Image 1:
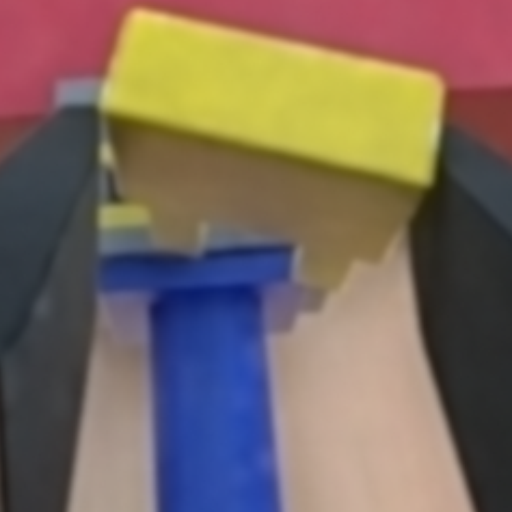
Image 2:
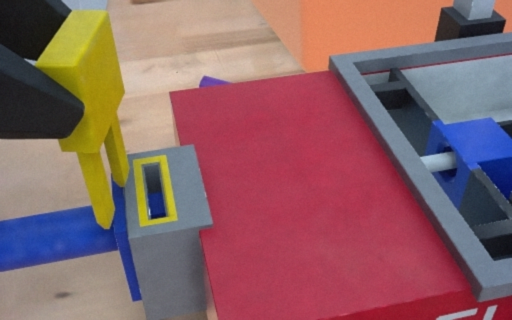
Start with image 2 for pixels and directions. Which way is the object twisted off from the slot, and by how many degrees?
Clockwise, 17°
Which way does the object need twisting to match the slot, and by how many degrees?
Counterclockwise, 17°
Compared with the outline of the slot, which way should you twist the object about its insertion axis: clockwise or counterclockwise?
Twist it counterclockwise.
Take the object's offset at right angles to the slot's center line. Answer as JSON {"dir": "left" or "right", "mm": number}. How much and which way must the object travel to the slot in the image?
{"dir": "right", "mm": 12.9}
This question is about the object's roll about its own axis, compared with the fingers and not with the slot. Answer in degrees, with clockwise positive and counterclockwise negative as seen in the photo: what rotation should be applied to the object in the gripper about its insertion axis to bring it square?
-13°
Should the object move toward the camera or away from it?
away
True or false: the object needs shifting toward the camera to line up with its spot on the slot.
False
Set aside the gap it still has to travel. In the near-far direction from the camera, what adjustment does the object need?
Move it farther from the camera.
